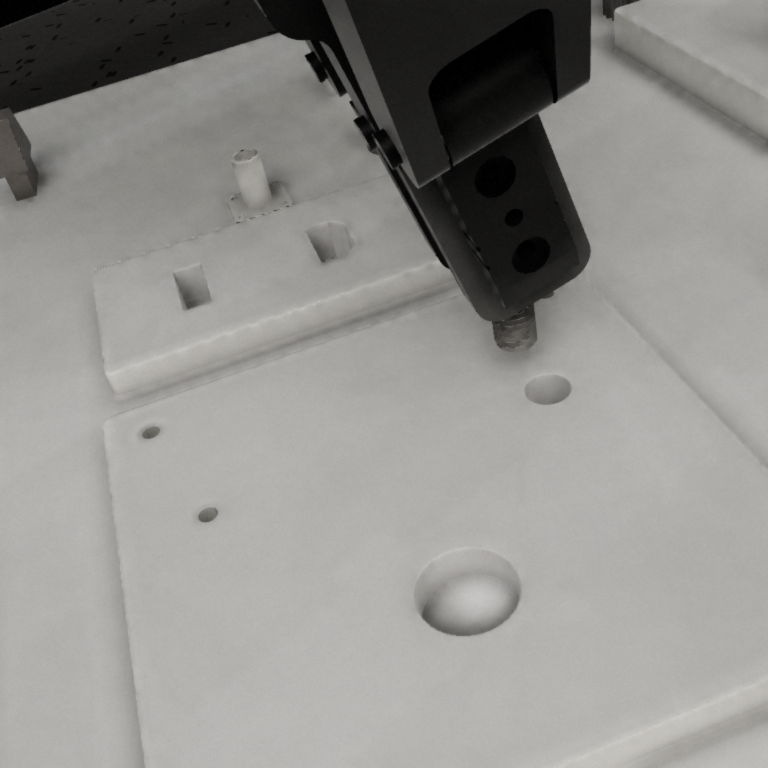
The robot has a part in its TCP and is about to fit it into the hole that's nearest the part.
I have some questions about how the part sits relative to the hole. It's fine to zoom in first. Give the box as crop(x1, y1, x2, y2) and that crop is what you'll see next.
crop(440, 310, 610, 480)
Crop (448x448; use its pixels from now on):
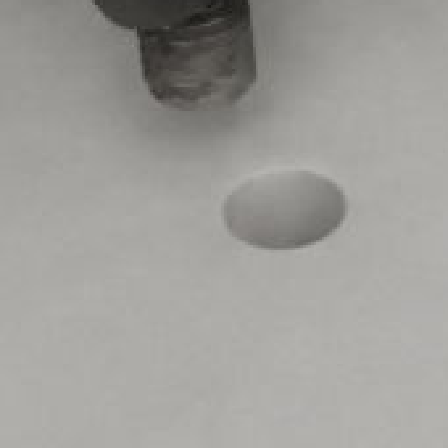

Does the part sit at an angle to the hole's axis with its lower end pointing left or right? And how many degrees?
0°

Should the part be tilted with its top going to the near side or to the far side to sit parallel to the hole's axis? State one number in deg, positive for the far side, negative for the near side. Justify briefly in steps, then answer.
If it were straight, the part would be seen about 52° from end-on
It's seen about 52° from end-on
Its top leans 52 - 52 = 0°
Answer: 0

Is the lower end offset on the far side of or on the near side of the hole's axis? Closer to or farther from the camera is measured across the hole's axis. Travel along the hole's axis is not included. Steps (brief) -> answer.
Lower end at (200, 75), hole at (283, 207)
Gap along the axis ≈ 10.5 mm
Pushed straight in, it lands at (213, 184)
Its miss has a component of 30.5 px to the far side
Scale that way ≈ 8.75 px/mm
Offset = 30.5 / 8.75 = 3.5 mm
Answer: far side
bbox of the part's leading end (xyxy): [144, 40, 256, 111]
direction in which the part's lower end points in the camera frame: [0.18, 0.75, 0.64]
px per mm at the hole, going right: 13.6
